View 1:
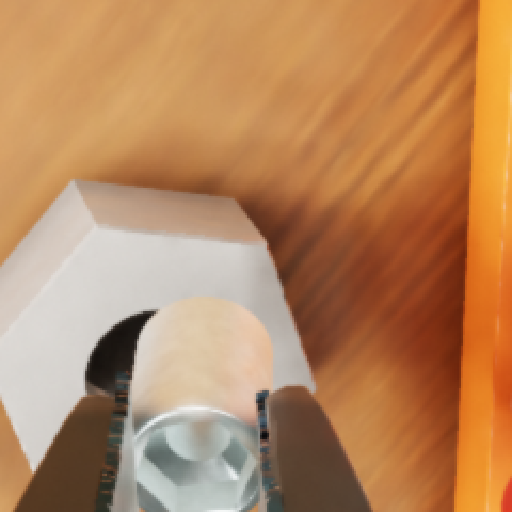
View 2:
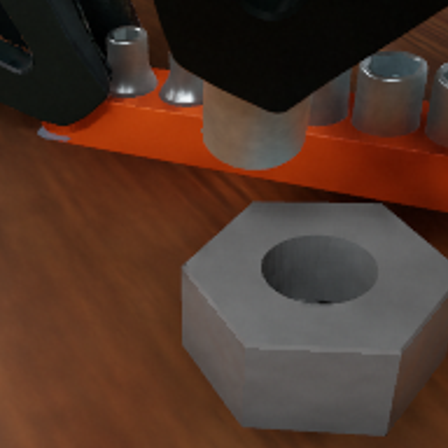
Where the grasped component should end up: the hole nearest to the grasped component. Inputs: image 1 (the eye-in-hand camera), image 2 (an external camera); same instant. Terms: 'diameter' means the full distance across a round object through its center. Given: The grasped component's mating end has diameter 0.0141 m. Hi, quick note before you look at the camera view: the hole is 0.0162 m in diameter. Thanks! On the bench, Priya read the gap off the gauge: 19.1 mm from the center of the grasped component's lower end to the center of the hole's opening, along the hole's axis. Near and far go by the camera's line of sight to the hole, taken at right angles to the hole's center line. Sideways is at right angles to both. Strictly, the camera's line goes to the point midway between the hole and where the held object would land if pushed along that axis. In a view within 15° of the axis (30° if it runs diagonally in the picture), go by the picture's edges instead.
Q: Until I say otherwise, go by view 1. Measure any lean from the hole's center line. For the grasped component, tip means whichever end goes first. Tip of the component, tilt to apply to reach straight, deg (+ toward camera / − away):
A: -2°
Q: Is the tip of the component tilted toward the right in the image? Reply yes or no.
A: yes
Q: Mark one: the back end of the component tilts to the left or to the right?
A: left
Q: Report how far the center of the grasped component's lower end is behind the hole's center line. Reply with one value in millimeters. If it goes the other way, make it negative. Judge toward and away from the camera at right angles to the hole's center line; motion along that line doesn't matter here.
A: -9.4
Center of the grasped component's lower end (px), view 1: (204, 352)
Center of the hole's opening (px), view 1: (155, 376)
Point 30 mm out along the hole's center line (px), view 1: (217, 499)
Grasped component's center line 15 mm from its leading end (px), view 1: (200, 437)
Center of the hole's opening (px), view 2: (319, 268)
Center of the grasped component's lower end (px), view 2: (253, 133)
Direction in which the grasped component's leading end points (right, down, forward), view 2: [0.10, 0.52, 0.85]
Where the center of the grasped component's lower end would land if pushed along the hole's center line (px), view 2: (248, 247)
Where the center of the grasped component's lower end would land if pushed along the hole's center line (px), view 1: (165, 284)
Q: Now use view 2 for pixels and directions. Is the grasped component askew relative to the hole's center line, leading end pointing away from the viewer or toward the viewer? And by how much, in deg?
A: 16° away
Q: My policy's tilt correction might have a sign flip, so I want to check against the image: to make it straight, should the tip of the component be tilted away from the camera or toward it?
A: The tip should be tilted toward the camera.
